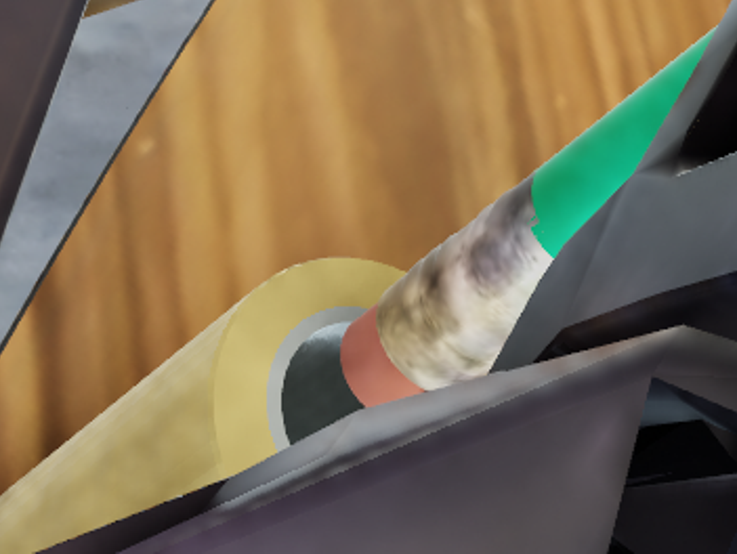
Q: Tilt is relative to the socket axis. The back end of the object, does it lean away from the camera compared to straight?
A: Yes
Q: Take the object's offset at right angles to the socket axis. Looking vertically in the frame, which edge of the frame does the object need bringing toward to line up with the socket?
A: The bottom edge
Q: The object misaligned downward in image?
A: No
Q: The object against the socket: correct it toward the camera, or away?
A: toward the camera
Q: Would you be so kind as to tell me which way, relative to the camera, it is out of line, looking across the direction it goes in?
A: Away from the camera
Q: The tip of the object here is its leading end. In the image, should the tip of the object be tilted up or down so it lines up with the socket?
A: up
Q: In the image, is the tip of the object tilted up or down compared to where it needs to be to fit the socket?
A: down
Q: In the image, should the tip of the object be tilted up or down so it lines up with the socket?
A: up
